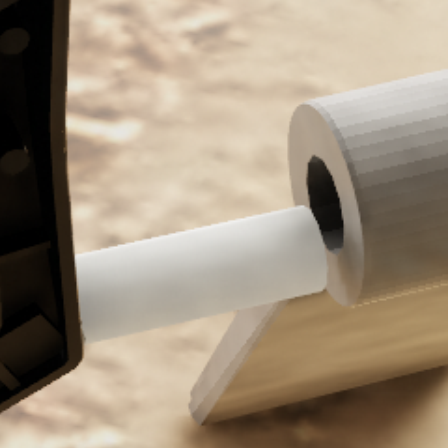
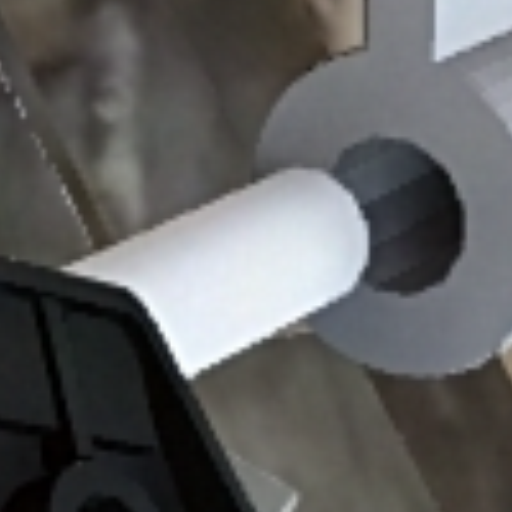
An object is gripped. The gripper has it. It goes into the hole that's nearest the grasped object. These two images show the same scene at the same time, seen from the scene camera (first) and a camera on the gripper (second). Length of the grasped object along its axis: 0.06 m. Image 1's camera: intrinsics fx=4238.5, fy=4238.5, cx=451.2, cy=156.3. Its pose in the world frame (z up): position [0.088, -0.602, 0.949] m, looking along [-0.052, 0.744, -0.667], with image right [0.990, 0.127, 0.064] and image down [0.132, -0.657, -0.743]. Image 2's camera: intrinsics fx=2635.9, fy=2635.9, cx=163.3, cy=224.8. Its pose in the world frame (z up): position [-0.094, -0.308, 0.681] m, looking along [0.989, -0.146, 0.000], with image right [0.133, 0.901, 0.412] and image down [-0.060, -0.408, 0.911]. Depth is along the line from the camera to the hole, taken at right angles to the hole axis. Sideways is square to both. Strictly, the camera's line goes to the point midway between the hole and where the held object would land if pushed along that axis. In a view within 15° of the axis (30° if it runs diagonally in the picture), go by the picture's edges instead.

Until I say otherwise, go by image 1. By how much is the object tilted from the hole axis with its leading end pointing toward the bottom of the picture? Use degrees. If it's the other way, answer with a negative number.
0.7
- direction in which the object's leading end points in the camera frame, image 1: [0.93, -0.20, 0.31]
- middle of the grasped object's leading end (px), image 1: (312, 248)
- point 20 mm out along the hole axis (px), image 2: (197, 315)
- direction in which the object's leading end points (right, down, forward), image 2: [0.55, -0.24, 0.80]
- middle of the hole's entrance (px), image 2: (392, 216)
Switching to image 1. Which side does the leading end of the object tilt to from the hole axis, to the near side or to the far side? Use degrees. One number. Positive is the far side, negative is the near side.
-1.0
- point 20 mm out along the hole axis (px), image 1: (118, 253)
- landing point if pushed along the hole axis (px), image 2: (332, 222)
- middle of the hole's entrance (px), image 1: (325, 205)
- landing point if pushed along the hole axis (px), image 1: (340, 241)
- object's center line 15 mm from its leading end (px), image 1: (155, 283)
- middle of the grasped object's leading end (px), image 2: (307, 234)
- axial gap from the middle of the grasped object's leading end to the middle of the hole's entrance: 3 mm
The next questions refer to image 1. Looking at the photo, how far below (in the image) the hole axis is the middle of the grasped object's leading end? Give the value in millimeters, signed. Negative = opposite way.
4
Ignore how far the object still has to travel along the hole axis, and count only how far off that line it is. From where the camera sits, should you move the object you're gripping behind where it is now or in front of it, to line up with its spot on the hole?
Behind
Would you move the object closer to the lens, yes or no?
No
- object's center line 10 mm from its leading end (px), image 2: (213, 280)
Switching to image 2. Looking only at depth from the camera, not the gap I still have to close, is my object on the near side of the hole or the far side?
It's on the far side.
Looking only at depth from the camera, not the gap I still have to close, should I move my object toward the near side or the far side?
Toward the near side.
